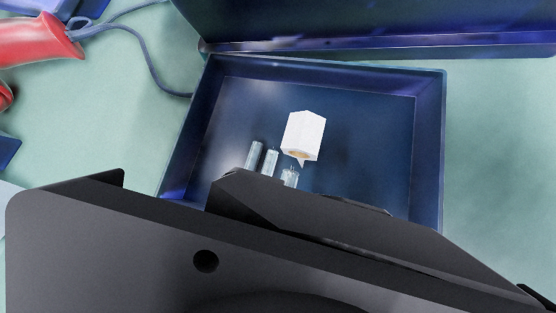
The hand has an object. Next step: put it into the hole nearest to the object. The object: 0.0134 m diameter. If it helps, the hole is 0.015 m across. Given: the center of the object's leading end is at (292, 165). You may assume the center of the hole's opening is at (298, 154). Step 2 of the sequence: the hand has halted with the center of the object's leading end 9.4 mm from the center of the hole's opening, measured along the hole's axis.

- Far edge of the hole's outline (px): (298, 156)
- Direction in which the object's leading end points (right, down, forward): [0.27, -0.95, 0.18]
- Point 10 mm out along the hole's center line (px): (295, 166)
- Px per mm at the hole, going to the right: 1.3
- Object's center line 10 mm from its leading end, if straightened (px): (289, 177)
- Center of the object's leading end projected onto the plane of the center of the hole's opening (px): (295, 154)
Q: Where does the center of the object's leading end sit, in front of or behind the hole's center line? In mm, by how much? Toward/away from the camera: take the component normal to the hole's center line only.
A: Can't tell exactly from this view: probably between 9.0 mm in front and 6.0 mm behind. I'd look again from closer, or from another side.
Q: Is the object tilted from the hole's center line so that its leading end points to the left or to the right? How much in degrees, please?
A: 0°
